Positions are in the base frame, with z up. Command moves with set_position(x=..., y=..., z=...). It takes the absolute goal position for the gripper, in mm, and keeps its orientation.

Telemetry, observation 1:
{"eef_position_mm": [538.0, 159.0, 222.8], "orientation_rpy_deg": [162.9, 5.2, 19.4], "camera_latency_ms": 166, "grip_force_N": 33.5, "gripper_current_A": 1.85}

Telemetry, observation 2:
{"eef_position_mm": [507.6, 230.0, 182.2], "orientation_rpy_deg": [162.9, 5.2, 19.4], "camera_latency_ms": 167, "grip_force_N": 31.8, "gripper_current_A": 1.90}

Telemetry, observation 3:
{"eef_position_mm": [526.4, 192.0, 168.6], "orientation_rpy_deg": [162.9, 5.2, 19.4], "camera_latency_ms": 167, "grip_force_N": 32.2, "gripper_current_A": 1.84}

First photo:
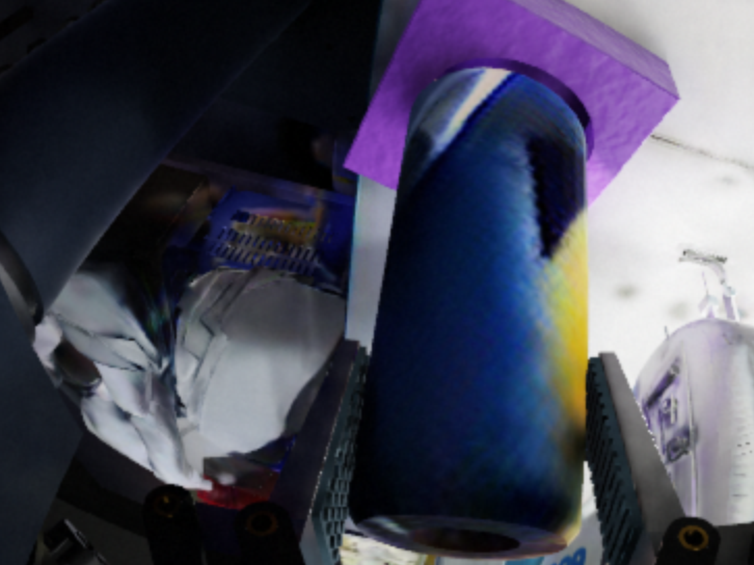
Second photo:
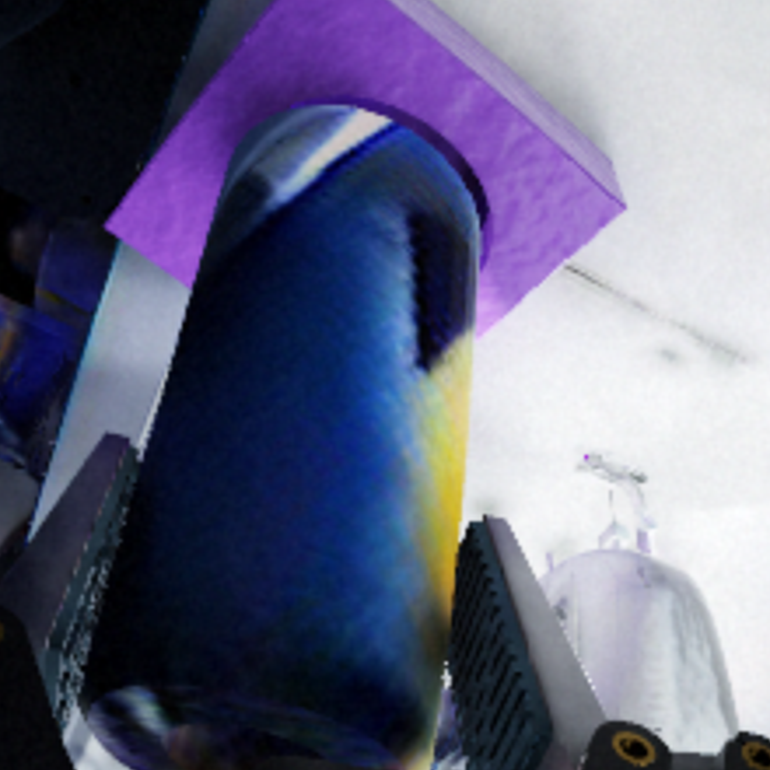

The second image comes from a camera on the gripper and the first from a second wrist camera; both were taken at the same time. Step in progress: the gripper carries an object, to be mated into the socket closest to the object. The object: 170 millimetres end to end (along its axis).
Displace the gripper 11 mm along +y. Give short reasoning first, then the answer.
Now at [526.4, 192.0, 168.6]
Move by [0.0, 11.0, 0.0]
x: 526.4 + 0.0 = 526.4
y: 192.0 + 11.0 = 203.0
z: 168.6 + 0.0 = 168.6
Answer: set_position(x=526.4, y=203.0, z=168.6)
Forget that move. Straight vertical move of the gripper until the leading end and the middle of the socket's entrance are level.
set_position(x=526.4, y=192.0, z=158.9)
